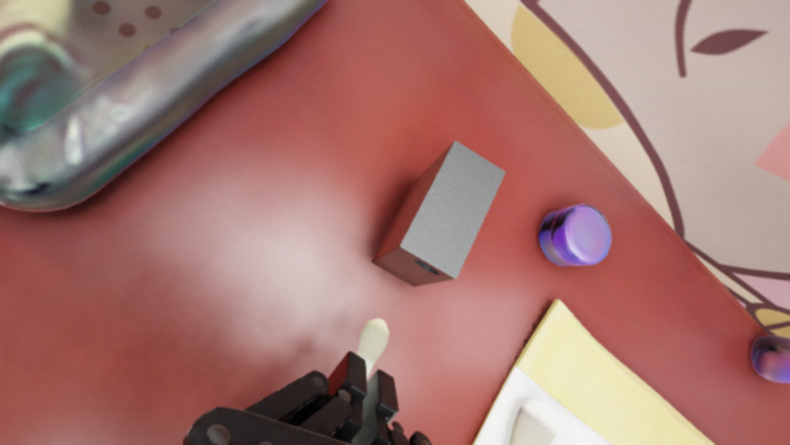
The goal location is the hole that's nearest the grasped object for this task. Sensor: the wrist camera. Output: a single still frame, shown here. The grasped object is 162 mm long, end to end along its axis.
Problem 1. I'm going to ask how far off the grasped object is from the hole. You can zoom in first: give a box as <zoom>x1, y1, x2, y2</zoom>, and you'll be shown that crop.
<zoom>320, 200, 490, 370</zoom>
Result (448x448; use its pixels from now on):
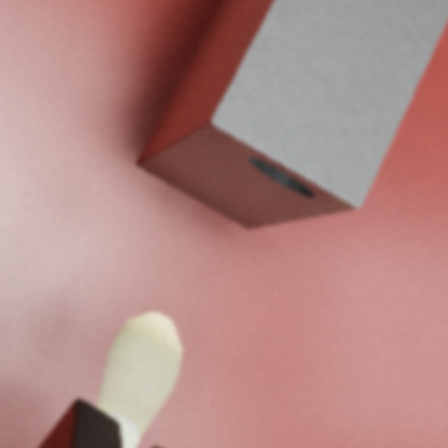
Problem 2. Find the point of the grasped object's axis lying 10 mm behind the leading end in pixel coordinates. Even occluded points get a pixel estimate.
(138,377)
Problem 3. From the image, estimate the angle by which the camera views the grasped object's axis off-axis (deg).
64.5
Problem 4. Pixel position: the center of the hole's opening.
(282,178)
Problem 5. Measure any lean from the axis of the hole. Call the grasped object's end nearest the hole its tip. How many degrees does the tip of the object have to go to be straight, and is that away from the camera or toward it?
20.8°, toward the camera
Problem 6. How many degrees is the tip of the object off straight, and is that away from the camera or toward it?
20.8°, away from the camera
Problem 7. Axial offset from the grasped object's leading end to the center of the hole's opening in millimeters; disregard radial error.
27 mm
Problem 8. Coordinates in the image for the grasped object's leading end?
(162,318)
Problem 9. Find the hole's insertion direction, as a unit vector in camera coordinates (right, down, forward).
[0.45, -0.84, 0.30]
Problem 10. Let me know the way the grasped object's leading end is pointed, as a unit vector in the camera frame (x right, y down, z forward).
[0.33, -0.71, 0.62]
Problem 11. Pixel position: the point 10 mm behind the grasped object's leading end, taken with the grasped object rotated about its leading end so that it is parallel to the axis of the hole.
(131,379)
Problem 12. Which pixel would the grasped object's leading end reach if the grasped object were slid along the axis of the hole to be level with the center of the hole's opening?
(240,164)
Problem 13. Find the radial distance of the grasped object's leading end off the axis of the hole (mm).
8
